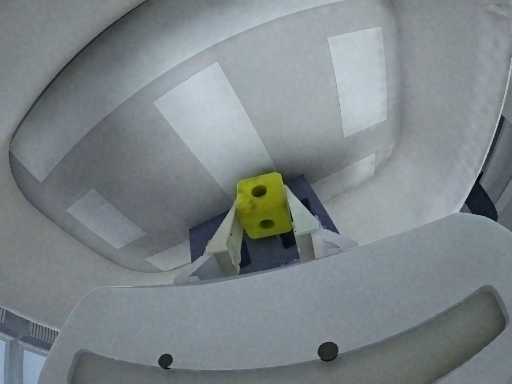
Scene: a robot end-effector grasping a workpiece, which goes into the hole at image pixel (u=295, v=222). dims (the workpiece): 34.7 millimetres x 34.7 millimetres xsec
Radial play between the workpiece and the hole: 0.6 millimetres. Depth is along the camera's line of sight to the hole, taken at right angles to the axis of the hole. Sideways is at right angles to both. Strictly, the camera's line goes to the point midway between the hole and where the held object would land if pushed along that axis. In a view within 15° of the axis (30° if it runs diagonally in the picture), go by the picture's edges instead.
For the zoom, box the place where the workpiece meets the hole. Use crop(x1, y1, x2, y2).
crop(180, 100, 370, 290)
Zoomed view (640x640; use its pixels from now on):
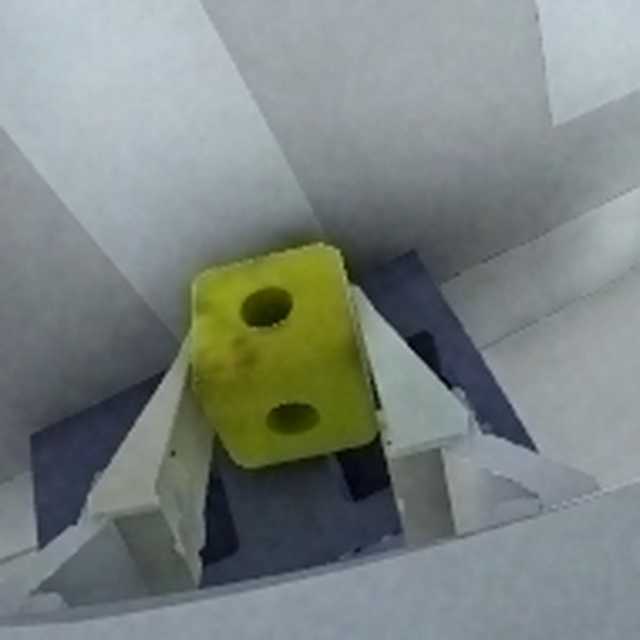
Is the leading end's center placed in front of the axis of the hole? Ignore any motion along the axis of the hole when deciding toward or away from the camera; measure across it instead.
No
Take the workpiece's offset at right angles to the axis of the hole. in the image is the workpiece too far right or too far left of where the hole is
too far left
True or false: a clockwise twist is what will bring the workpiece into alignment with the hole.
False
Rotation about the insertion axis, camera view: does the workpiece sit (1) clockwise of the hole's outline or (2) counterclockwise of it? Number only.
1
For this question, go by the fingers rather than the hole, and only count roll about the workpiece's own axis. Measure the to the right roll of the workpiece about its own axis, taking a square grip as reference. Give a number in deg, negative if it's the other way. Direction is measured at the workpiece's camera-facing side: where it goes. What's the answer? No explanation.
-1.7
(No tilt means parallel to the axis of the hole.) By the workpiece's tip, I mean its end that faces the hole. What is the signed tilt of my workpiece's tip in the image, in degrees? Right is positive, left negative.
-7.0°
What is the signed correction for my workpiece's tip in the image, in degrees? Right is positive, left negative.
7.0°
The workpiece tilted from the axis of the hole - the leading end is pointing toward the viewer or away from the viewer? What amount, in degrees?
0.1 deg toward
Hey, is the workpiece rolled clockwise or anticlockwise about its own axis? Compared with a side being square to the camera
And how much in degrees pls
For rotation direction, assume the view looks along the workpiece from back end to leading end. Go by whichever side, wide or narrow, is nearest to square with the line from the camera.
11.0 deg clockwise
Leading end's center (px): [302, 401]
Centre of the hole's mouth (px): [390, 412]
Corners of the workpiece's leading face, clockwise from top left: [232, 363], [360, 334], [381, 444], [238, 473]
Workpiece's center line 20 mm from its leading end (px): [282, 350]
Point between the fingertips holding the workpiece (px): [283, 338]
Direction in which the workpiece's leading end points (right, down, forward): [0.26, 0.66, 0.70]
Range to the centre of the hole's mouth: 17.6 cm
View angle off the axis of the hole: 33.3 deg
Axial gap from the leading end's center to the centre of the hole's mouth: 3 mm
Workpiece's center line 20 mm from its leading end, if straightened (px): [273, 355]
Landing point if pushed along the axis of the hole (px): [305, 406]
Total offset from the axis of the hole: 22 mm
